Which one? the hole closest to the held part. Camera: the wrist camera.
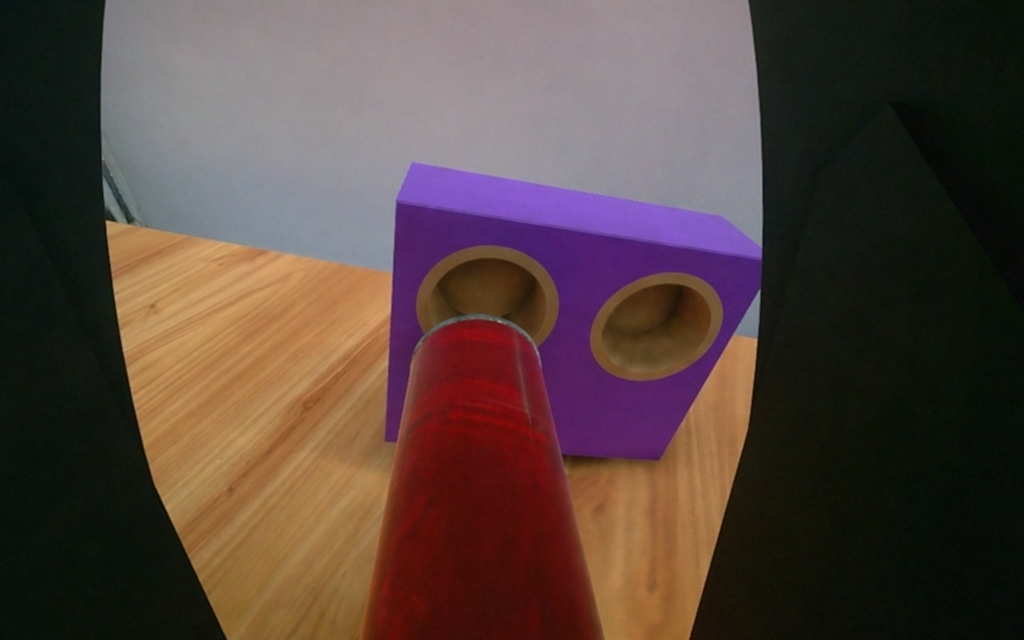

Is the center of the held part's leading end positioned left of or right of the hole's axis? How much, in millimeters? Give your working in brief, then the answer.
Leading end at (476, 369), hole at (488, 310)
Gap along the axis ≈ 24.5 mm
Pushed straight in, it lands at (476, 324)
Its miss has a component of 12.6 px left
Scale that way ≈ 2.82 px/mm
Offset = 12.6 / 2.82 = 4.5 mm
Final answer: 4.5 mm left
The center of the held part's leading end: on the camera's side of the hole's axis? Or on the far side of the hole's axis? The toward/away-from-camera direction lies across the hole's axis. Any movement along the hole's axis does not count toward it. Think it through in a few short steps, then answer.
Leading end at (476, 369), hole at (488, 310)
Gap along the axis ≈ 24.5 mm
Pushed straight in, it lands at (476, 324)
Its miss has a component of 13.4 px away from the camera
Scale that way ≈ 2.32 px/mm
Offset = 13.4 / 2.32 = 5.8 mm
Final answer: far side
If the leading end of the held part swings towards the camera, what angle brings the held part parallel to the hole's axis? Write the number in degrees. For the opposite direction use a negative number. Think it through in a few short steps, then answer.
Leading end at (476, 369)
50 mm back along its center line: (479, 508)
If it were straight, that would be at (477, 519)
The difference has a component of 10.2 px towards the camera
At about 2.63 px/mm, that's 10.2 / 2.63 = 3.9 mm
Its tail end leans asin(3.9 / 50) = 4° that way, so its leading end points away from the camera
Final answer: +4
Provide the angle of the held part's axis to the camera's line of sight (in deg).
37
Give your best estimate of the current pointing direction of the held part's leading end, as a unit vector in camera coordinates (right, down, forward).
[-0.08, -0.50, 0.86]
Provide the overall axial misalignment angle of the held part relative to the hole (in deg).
4
